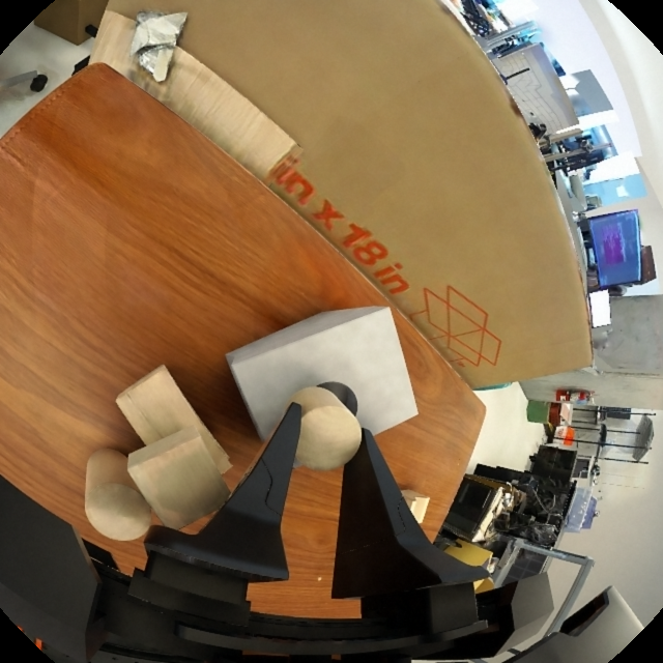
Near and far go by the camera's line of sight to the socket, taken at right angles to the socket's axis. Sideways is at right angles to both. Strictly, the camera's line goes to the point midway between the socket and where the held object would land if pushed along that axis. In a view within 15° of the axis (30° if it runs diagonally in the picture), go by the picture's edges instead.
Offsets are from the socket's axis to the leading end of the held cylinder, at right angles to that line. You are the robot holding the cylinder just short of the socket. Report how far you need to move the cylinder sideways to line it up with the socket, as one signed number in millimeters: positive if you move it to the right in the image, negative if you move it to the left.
+9 mm

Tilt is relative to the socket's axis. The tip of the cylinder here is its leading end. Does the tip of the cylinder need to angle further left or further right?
Further right

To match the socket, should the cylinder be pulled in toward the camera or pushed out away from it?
Pushed out

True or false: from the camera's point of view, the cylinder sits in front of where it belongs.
True

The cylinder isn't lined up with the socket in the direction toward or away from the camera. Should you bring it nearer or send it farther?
Farther
